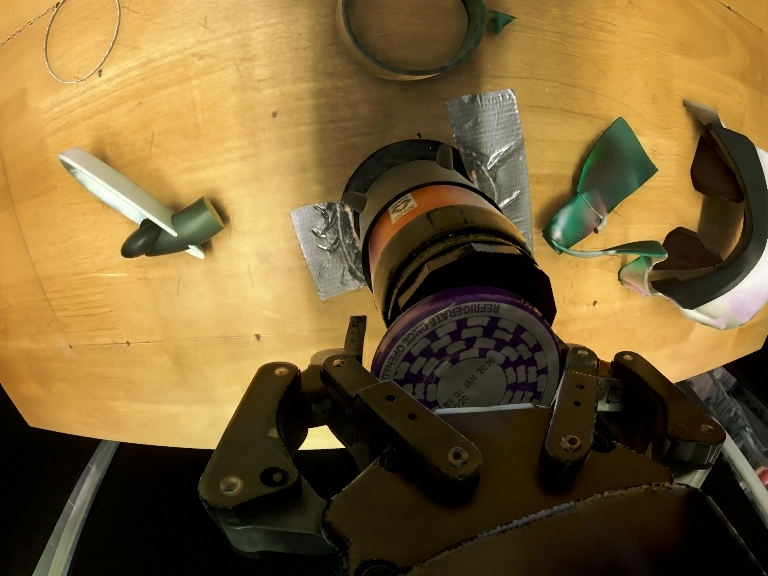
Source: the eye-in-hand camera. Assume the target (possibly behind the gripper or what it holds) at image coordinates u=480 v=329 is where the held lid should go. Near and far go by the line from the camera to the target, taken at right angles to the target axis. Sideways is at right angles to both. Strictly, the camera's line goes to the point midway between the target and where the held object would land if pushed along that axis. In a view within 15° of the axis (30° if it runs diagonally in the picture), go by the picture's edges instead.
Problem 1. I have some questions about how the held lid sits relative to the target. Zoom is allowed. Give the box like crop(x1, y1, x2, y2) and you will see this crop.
crop(330, 140, 700, 510)
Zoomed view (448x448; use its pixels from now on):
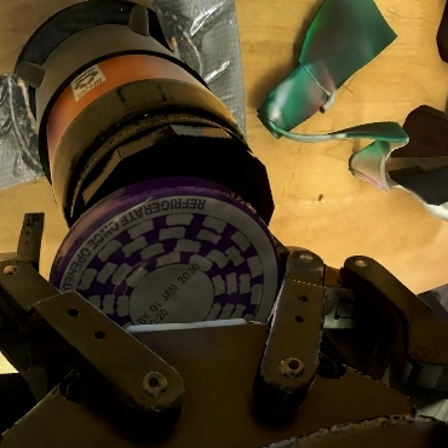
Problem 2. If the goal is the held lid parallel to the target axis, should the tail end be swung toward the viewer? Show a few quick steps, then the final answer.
If it were straight, the held lid would be seen about 45° from end-on
It's seen about 34° from end-on
Its tail end leans 45 - 34 = 11° toward the viewer, so its leading end points away from the viewer
Answer: No
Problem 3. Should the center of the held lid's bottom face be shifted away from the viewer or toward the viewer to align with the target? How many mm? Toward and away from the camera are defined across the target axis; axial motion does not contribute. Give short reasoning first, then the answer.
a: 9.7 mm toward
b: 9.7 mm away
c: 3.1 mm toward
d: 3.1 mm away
Leading end at (165, 287), target at (182, 229)
Gap along the axis ≈ 9.0 mm
Pushed straight on, it lands at (158, 267)
Its miss has a component of 24.5 px away from the viewer
Scale that way ≈ 2.53 px/mm
Offset = 24.5 / 2.53 = 9.7 mm
Answer: a
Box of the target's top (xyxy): [81, 134, 273, 303]
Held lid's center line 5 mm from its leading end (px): (169, 296)
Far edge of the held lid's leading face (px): (200, 362)
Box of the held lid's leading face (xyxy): [48, 175, 271, 374]
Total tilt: 11 deg
